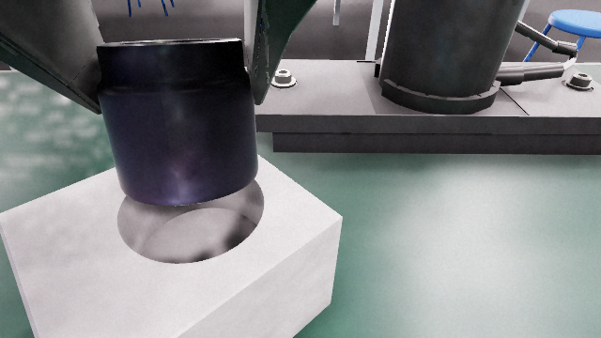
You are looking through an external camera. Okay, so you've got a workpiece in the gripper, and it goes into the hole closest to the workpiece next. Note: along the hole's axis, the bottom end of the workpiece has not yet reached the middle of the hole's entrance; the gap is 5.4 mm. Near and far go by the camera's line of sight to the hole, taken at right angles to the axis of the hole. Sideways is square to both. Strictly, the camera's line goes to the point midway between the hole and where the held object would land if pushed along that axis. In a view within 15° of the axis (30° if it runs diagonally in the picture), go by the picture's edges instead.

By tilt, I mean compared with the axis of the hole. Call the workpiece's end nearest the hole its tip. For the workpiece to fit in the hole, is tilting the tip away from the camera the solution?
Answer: Yes
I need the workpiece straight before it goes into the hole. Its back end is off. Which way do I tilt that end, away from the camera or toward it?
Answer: Toward the camera.
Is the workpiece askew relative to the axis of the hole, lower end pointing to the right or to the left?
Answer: left
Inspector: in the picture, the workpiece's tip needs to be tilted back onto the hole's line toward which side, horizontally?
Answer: Right
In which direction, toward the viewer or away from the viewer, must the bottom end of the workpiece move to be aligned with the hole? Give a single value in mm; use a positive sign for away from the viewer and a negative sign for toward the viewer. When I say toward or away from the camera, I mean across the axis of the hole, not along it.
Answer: -5.6
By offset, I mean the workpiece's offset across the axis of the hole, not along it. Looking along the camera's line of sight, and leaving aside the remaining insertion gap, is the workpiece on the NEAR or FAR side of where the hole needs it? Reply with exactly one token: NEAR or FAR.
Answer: FAR
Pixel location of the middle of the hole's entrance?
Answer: [193, 204]
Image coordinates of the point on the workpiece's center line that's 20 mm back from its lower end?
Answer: [181, 106]
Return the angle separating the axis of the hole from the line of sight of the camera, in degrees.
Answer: 47°
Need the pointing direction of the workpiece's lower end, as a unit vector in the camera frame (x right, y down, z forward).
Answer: [0.03, 0.92, 0.38]
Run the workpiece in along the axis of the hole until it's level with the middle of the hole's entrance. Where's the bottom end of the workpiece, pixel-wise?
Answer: [196, 190]
